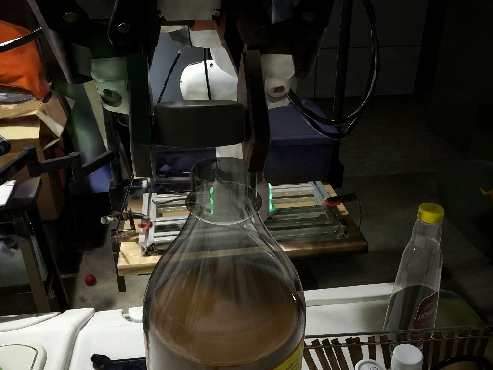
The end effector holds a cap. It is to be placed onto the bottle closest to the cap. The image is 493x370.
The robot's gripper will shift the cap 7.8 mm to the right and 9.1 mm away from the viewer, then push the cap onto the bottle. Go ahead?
No. Tilt the cap's rear end 12 deg toward the viewer, pivoting on its leading end. Then make that move, and slide it straight on.
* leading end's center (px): (200, 141)
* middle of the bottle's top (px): (223, 168)
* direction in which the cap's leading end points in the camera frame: [0.02, 0.97, 0.24]
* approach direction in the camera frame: [0.00, 0.90, 0.44]
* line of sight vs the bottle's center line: 66 deg
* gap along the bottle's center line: 14.5 mm
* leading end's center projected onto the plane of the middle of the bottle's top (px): (202, 179)
